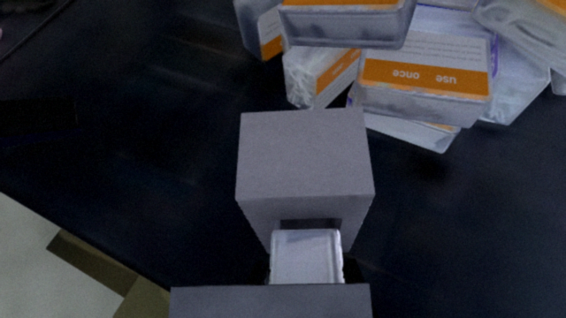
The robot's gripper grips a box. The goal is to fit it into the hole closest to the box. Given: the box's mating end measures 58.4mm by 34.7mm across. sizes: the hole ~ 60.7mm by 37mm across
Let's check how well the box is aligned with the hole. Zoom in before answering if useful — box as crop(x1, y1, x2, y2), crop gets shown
crop(230, 178, 370, 318)
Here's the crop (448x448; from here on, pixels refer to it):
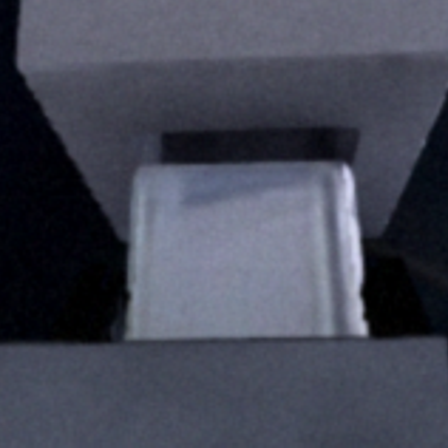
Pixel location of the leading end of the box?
(248, 231)
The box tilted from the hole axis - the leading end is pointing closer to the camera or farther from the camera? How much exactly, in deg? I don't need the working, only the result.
Farther, 13°
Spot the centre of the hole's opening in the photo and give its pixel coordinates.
(247, 179)
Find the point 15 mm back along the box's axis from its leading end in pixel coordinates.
(251, 315)
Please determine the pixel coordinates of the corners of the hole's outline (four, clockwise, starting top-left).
(127, 132), (362, 125), (339, 215), (161, 219)
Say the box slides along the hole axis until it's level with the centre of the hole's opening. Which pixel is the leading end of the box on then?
(246, 176)
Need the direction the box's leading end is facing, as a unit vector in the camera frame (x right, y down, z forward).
[0.02, -0.75, 0.66]
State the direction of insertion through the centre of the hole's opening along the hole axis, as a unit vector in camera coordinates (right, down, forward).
[0.00, -0.88, 0.47]
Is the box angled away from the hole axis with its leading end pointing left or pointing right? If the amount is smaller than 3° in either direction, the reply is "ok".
ok
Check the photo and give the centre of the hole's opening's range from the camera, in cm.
19.4 cm
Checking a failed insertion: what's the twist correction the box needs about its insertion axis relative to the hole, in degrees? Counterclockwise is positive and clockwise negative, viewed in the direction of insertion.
-2°
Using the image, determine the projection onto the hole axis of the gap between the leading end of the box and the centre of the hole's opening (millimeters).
10 mm
